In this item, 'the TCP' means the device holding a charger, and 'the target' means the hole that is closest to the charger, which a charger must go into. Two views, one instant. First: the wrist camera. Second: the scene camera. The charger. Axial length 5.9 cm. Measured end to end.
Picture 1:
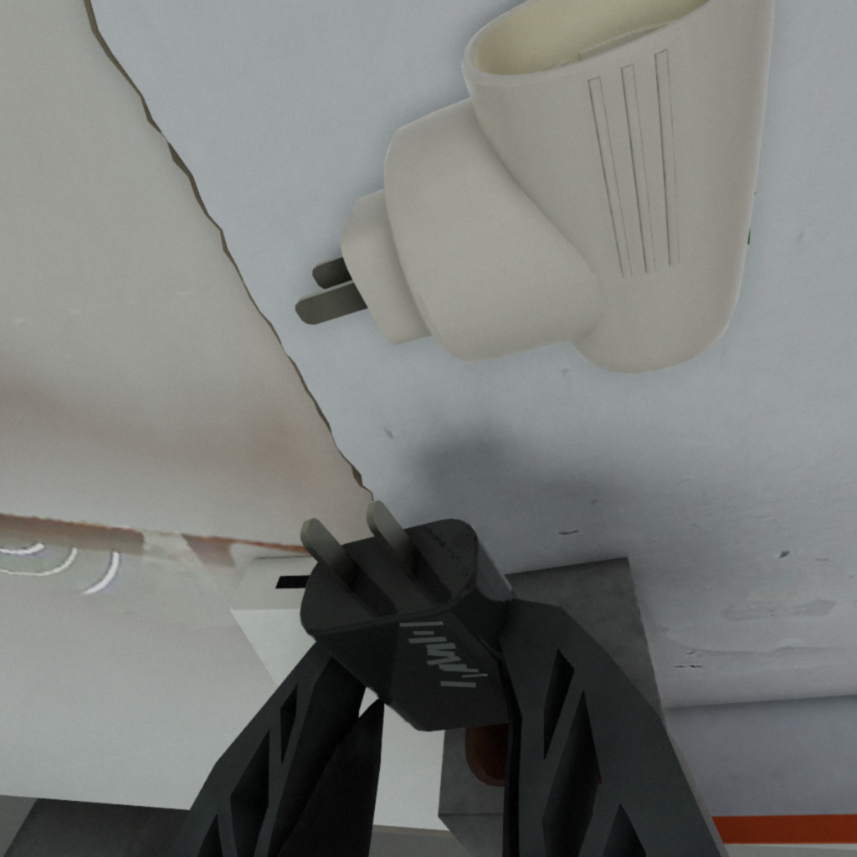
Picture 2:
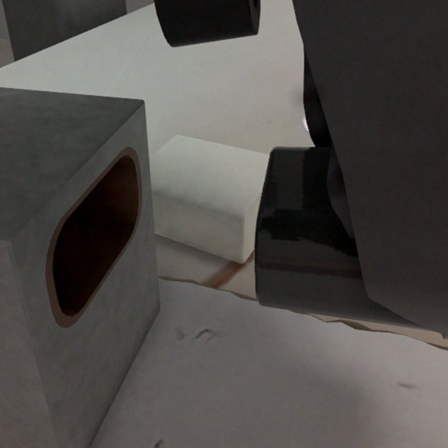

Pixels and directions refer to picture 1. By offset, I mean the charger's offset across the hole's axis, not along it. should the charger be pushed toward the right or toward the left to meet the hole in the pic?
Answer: toward the right
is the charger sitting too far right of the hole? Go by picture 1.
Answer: no
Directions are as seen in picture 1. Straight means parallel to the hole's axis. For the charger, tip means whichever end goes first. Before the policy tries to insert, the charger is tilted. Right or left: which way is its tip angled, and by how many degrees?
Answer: Right, 6.3 degrees
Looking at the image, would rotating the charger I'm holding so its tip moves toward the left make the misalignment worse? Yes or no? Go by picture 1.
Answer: No
